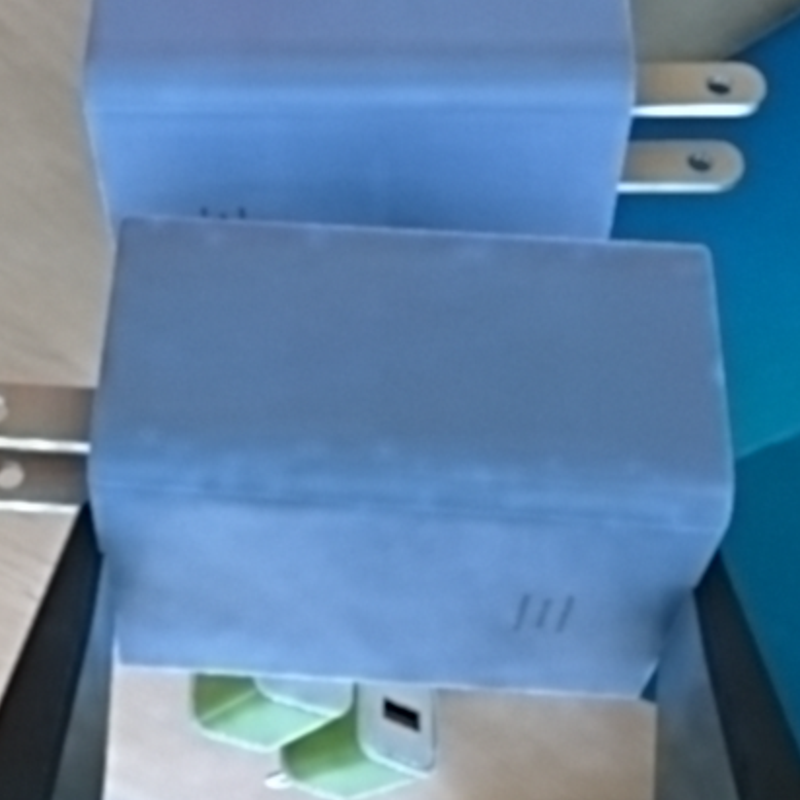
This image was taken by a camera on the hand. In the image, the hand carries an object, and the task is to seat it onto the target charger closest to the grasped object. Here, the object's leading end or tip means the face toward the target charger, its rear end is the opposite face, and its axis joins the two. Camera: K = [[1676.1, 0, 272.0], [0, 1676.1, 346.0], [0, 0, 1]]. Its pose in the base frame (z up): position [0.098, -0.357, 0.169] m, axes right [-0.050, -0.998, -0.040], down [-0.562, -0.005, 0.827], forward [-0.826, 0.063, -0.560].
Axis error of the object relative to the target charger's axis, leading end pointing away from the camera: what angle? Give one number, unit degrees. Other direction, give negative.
-1

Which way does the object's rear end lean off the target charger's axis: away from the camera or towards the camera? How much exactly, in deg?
1° away

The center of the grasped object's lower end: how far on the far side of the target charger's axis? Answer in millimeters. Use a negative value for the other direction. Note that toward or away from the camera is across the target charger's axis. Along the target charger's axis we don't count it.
+1

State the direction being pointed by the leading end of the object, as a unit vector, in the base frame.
[0.01, -0.02, -1.00]

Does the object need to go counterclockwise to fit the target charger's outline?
Yes
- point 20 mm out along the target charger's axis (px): x=355, y=388
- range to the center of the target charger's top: 18.0 cm
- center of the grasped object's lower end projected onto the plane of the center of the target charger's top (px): x=396, y=237
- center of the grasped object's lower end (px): x=396, y=346

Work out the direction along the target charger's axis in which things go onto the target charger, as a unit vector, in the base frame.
[0.00, 0.00, -1.00]
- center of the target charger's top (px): x=357, y=231
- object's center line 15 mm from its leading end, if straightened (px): x=396, y=473

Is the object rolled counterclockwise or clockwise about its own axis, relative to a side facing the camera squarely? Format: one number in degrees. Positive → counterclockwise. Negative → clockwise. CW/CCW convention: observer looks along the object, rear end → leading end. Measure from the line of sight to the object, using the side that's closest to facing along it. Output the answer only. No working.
-4

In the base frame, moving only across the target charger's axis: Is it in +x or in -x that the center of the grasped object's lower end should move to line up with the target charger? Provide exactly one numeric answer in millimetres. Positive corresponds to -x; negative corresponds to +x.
-1

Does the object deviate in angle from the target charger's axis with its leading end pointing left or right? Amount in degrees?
1° right
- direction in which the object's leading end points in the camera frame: [0.06, -0.83, 0.55]
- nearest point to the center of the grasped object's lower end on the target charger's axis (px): x=355, y=340
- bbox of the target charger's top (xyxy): [78, 94, 639, 344]
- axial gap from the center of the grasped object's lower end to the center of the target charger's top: 14 mm
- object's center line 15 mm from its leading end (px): x=393, y=474
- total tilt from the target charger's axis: 1°
